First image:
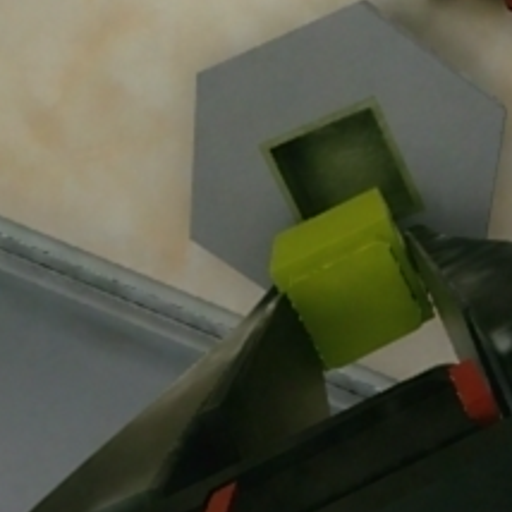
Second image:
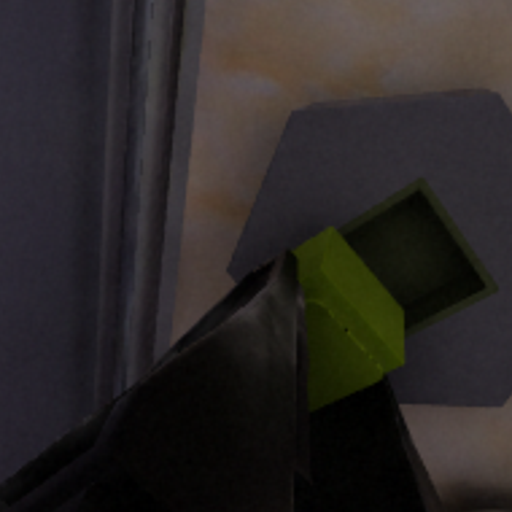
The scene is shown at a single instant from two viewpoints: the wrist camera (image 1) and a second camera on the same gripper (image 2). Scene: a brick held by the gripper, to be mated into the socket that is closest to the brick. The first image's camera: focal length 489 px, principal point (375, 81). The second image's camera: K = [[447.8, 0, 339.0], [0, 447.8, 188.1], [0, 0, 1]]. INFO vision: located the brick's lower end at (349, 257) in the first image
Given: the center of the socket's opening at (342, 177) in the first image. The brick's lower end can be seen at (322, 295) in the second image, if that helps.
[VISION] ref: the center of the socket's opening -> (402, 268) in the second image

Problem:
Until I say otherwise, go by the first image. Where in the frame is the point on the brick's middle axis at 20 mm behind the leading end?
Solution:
(355, 298)

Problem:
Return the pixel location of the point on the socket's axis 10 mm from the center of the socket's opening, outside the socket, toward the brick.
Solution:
(338, 190)

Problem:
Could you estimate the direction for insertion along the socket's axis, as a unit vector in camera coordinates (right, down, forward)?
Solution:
[0.04, -0.18, 0.98]

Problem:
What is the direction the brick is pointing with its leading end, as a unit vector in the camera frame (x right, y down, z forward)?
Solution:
[-0.13, -0.16, 0.98]

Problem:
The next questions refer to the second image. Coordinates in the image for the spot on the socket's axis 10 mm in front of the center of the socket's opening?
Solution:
(400, 285)

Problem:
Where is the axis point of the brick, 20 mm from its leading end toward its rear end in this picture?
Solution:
(309, 350)

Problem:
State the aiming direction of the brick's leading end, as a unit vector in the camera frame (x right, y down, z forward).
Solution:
[0.11, -0.42, 0.90]

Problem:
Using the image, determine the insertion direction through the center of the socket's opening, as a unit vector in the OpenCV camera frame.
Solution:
[0.16, -0.26, 0.95]

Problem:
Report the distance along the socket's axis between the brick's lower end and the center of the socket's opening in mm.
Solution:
5.6 mm

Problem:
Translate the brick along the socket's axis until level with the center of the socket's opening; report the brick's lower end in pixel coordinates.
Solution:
(326, 285)

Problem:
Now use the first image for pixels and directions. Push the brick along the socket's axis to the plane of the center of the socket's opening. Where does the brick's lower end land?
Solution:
(351, 247)

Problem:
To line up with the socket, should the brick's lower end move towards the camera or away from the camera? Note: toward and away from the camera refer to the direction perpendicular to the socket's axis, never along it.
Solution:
Towards

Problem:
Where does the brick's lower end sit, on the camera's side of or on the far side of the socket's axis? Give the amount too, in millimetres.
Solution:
Far side, 20.9 mm

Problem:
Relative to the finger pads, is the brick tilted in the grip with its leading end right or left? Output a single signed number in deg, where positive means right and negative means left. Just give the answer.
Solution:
1

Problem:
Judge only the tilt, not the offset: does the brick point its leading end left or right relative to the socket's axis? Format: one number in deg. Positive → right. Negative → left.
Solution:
-9

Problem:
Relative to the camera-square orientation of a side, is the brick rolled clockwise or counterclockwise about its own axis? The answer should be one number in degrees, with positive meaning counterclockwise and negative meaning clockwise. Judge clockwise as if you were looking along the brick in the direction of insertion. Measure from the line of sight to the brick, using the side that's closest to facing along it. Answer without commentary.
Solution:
17

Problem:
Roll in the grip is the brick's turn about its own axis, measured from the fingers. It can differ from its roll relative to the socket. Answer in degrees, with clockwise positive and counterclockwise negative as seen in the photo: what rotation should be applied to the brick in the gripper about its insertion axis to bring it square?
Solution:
+2°

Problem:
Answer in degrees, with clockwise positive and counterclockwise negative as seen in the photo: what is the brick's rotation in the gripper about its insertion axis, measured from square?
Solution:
-2°

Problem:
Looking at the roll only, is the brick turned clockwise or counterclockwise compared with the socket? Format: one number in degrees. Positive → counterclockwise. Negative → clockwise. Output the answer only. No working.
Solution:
1

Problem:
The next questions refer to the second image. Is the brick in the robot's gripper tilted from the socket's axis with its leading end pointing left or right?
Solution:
Left
